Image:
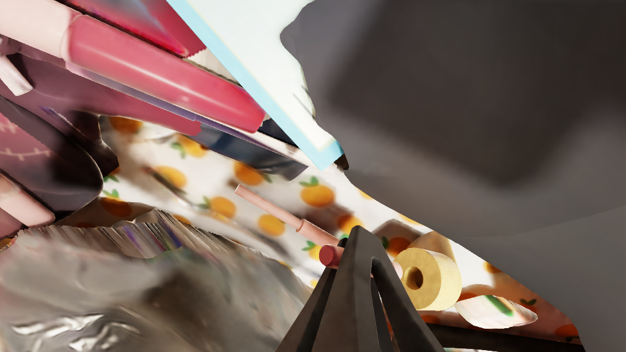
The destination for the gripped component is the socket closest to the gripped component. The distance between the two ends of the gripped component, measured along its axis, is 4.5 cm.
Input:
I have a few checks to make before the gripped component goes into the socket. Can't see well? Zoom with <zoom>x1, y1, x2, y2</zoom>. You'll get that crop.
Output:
<zoom>370, 220, 470, 320</zoom>
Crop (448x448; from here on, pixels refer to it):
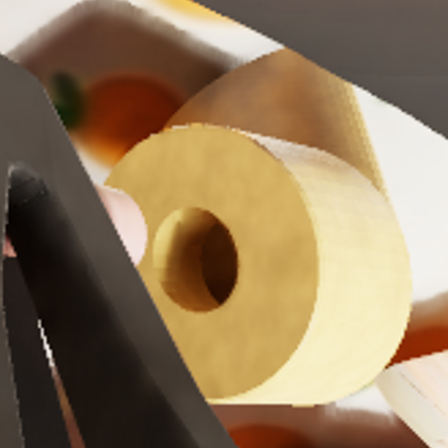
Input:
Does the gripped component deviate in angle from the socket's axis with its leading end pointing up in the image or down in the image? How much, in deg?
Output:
down, 4°
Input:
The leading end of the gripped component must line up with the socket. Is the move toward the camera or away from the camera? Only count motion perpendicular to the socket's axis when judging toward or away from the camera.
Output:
away
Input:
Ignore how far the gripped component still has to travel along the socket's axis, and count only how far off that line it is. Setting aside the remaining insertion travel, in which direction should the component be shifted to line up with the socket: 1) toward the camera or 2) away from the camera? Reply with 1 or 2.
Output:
2
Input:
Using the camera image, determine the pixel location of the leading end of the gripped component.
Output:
(111, 233)
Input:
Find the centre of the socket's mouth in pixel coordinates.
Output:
(195, 259)
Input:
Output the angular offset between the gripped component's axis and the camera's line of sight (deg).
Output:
35°
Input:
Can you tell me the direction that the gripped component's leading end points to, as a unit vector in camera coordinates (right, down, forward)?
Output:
[0.72, 0.32, 0.61]
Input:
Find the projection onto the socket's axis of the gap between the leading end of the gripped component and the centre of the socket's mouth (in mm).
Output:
20 mm
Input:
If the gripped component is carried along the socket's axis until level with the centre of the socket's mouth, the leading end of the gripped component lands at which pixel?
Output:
(215, 247)
